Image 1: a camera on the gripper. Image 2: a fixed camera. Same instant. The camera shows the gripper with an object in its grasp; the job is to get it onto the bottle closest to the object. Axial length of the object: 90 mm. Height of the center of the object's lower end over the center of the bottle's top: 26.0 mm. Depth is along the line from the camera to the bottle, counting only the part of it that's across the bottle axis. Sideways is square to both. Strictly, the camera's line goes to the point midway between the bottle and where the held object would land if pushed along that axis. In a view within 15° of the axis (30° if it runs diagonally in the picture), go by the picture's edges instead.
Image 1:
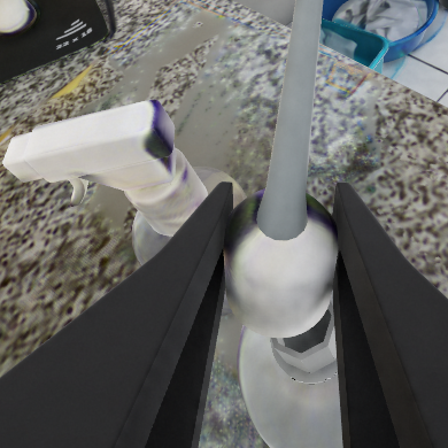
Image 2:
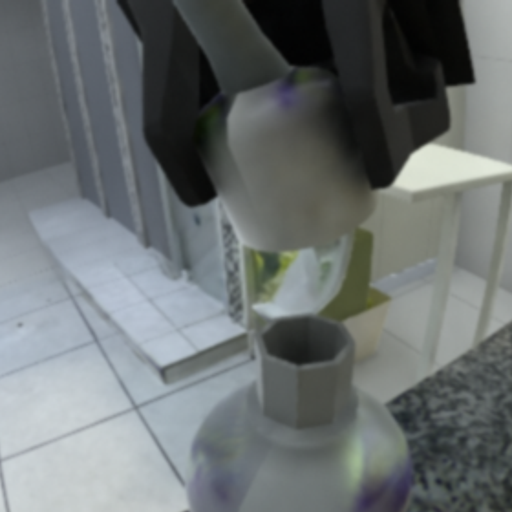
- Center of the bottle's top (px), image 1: (300, 316)
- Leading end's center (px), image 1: (278, 282)
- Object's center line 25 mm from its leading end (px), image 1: (282, 212)
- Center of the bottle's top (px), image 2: (304, 339)
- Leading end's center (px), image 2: (305, 208)
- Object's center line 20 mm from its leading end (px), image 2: (264, 97)
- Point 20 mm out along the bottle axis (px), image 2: (304, 242)
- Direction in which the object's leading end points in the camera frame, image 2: [0.41, 0.68, 0.61]
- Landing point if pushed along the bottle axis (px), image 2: (306, 338)
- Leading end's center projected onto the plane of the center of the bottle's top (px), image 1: (299, 318)
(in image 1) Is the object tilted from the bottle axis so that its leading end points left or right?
Left
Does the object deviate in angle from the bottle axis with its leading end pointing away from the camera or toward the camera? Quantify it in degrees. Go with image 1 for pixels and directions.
2° toward
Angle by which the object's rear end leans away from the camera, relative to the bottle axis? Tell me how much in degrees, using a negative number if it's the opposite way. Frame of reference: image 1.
2
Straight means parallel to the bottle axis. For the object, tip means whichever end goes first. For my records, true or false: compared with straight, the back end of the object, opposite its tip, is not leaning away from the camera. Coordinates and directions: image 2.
True
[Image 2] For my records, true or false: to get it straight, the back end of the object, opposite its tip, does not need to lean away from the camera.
False
